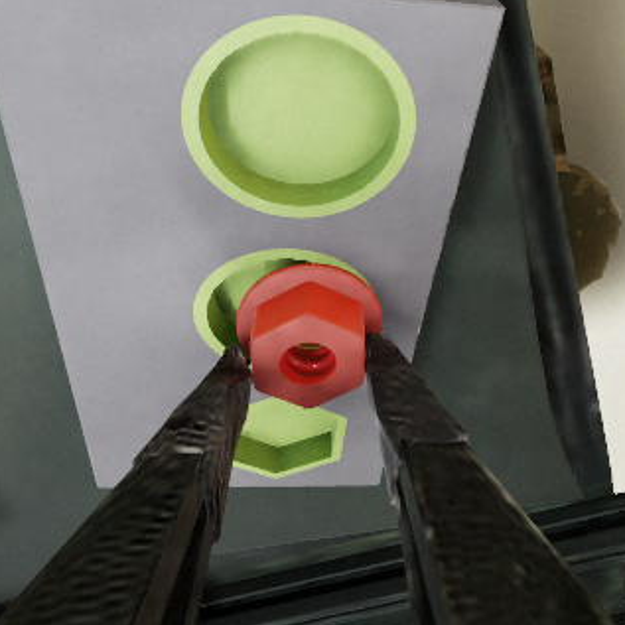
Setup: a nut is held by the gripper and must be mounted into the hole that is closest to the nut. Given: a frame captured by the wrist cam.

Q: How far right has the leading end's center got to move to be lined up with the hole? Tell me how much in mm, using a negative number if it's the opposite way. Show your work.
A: Leading end at [310, 320], hole at [287, 316]
Gap along the axis ≈ 2.2 mm
Pushed straight in, it lands at [310, 312]
Its miss has a component of 23.1 px right
Scale that way ≈ 4.13 px/mm
Offset = 23.1 / 4.13 = 5.6 mm
Final answer: -5.6

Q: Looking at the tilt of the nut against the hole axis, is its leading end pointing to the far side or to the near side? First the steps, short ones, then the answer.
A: Leading end at [310, 320]
10 mm back along its center line: [308, 353]
If it were straight, that would be at [308, 357]
The difference has a component of 3.8 px to the near side
At about 2.9 px/mm, that's 3.8 / 2.9 = 1.3 mm
Its tail end leans asin(1.3 / 10) = 7° that way, so its leading end points to the far side
Final answer: Far side

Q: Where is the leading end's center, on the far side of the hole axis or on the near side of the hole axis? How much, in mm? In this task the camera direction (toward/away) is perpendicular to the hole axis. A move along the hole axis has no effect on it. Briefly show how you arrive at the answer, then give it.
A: Leading end at [310, 320], hole at [287, 316]
Gap along the axis ≈ 2.2 mm
Pushed straight in, it lands at [310, 312]
Its miss has a component of 4.7 px to the near side
Scale that way ≈ 2.79 px/mm
Offset = 4.7 / 2.79 = 1.7 mm
Final answer: 1.7 mm to the near side
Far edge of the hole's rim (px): [284, 366]
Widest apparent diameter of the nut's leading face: 145 px
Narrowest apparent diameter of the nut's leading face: 112 px
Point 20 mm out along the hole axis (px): [280, 396]
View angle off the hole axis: 51 deg
